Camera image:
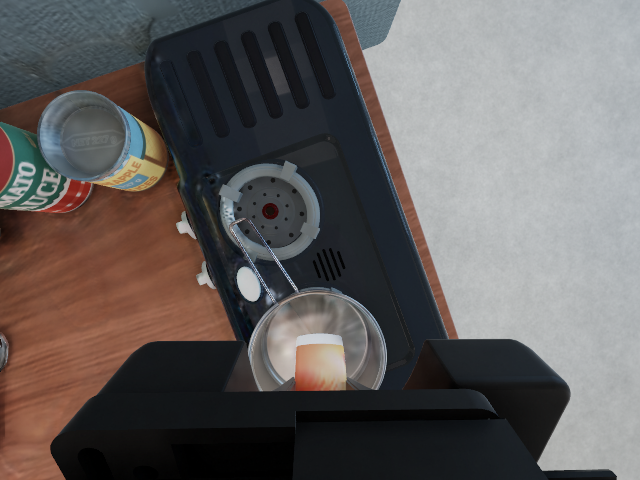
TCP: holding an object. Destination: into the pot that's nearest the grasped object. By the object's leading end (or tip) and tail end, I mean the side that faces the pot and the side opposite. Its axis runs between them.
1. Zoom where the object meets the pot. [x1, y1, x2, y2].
[150, 200, 430, 480]
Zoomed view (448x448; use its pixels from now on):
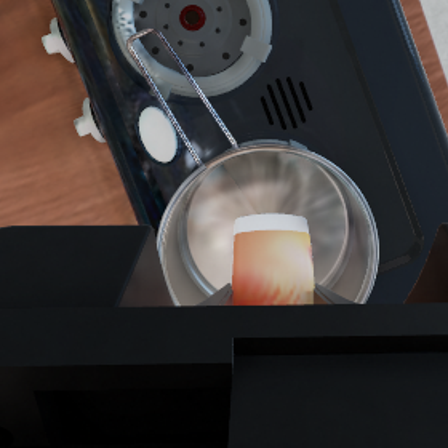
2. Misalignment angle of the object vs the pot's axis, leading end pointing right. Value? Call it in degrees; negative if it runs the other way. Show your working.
Leading end at (270, 289)
10 mm back along its center line: (271, 303)
If it were straight, that would be at (271, 305)
The difference has a component of 0.1 px right
At about 2.82 px/mm, that's 0.1 / 2.82 = 0.0 mm
Its tail end leans asin(0.0 / 10) = 0° that way
=> 0
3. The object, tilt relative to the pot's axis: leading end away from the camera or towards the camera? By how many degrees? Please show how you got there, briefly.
If it were straight, the object would be seen about 31° from end-on
It's seen about 27° from end-on
Its tail end leans 31 - 27 = 4° towards the camera, so its leading end points away from the camera
=> away, 4°
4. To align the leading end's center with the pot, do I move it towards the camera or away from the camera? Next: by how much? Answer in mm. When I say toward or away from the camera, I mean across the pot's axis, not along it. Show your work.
Leading end at (270, 289), pot at (269, 255)
Gap along the axis ≈ 24.4 mm
Pushed straight in, it lands at (268, 257)
Its miss has a component of 1.2 px away from the camera
Scale that way ≈ 2.24 px/mm
Offset = 1.2 / 2.24 = 0.5 mm
=> towards, 0.5 mm
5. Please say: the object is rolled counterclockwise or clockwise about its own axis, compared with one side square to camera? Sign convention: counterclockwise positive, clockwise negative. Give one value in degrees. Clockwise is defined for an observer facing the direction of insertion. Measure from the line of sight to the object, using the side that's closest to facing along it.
-3
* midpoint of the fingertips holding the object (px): (268, 293)
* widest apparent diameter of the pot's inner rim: 211 px
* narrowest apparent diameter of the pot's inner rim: 204 px
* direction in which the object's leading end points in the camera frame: [-0.03, 0.03, 1.00]
